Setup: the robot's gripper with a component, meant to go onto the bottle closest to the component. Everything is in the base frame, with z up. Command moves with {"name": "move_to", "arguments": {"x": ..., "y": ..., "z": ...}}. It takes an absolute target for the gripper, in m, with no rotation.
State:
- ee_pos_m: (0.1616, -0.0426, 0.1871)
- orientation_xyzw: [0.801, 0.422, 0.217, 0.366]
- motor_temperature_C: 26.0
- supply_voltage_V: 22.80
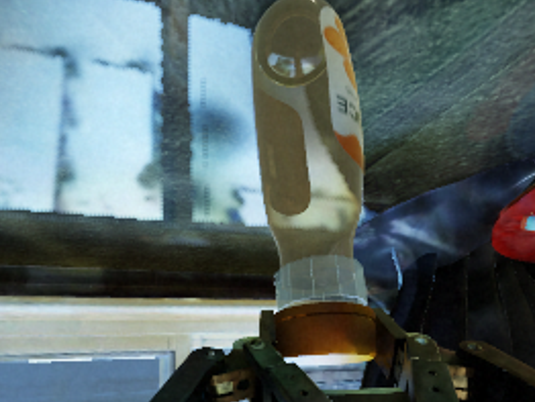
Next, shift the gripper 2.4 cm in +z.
{"name": "move_to", "arguments": {"x": 0.1616, "y": -0.0426, "z": 0.2111}}

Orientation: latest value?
[0.801, 0.422, 0.217, 0.366]
